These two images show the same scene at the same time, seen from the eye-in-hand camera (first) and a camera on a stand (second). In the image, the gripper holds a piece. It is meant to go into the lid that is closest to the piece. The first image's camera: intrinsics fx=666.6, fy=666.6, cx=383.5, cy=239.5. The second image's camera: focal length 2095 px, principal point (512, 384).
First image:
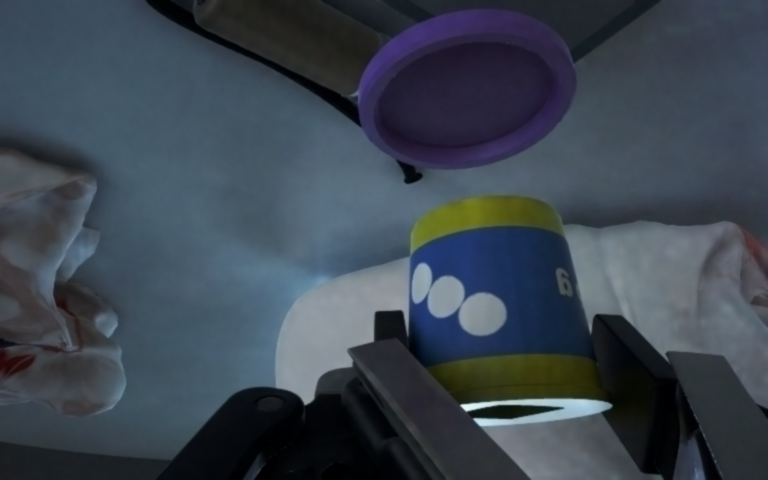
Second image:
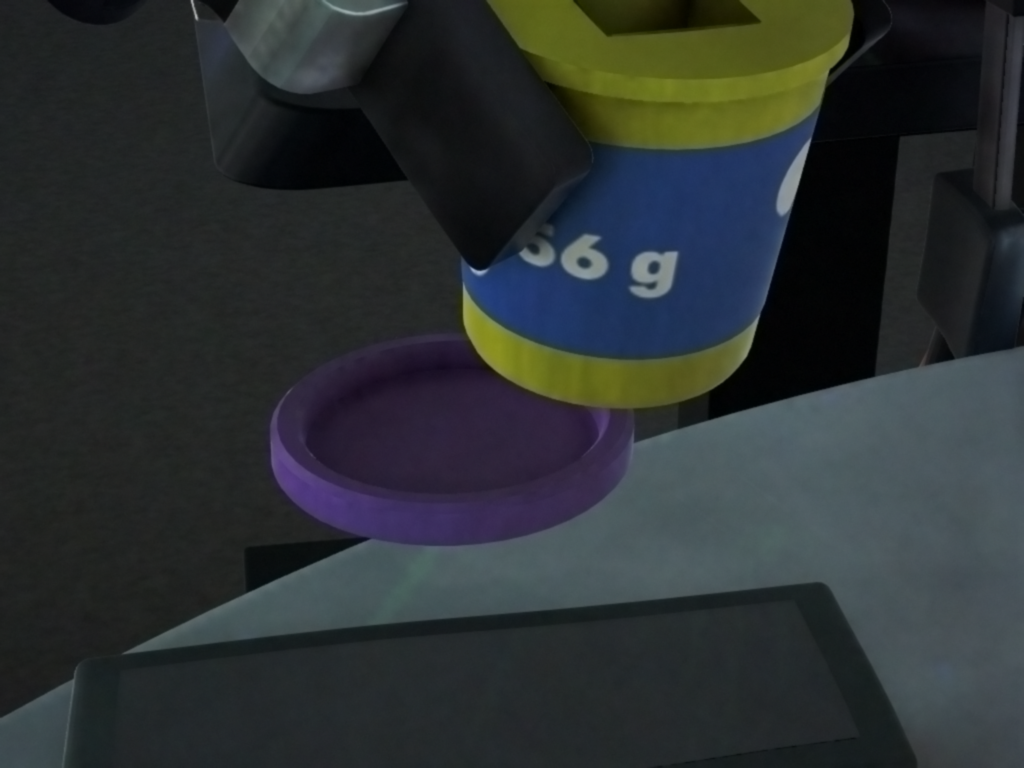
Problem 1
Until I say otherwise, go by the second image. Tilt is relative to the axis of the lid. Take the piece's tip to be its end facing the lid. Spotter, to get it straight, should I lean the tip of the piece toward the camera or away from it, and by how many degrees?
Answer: Toward the camera, 5°

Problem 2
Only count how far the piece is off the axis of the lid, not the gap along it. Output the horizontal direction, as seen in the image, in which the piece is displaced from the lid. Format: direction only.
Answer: right

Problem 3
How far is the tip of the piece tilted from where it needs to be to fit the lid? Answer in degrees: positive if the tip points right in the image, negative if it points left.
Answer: -4°

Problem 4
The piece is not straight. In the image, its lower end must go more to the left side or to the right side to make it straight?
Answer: right

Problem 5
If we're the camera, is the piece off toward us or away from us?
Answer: toward us

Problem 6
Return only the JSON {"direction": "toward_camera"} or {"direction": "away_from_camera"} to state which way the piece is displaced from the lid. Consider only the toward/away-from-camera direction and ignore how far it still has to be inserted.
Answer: {"direction": "toward_camera"}
